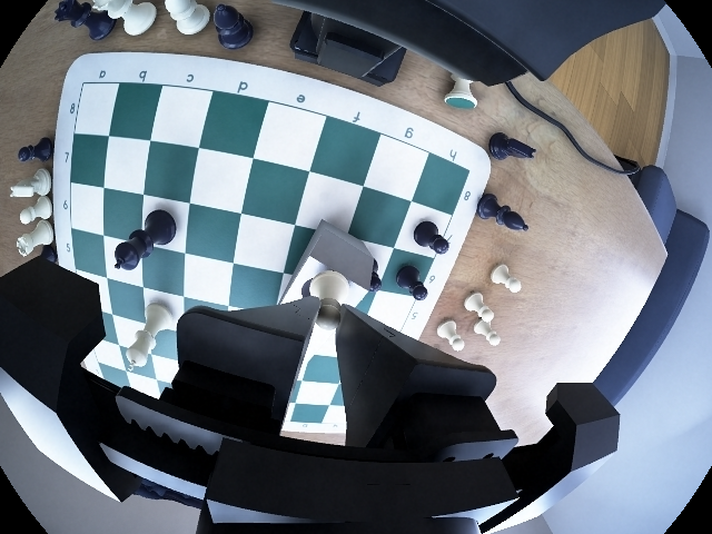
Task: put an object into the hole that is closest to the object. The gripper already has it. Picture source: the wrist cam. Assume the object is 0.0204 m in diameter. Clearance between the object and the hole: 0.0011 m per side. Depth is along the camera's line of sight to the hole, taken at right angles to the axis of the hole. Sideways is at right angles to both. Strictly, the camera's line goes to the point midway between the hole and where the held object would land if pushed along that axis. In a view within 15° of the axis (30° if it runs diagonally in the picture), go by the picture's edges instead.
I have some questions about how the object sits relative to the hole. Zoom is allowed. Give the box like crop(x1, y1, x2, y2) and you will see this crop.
crop(260, 220, 380, 340)
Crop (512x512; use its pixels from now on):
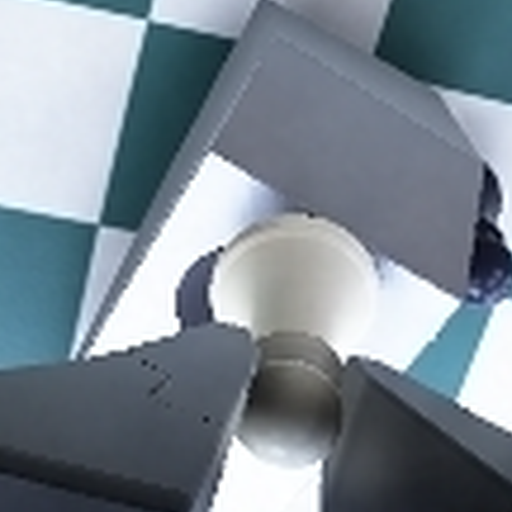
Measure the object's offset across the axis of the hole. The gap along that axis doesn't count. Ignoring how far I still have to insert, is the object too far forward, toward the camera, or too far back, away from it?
It's too far forward.
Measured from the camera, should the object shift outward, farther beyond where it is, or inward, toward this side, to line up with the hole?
Outward
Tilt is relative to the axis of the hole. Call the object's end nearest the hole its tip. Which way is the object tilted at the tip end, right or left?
Left
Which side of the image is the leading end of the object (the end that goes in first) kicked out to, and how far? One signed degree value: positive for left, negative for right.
9°
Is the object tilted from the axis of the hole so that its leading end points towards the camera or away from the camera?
Away
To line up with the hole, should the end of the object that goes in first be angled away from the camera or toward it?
toward
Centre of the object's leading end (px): (295, 283)
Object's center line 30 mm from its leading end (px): (287, 435)
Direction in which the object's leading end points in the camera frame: [-0.05, -0.46, 0.89]
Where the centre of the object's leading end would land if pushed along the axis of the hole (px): (300, 269)
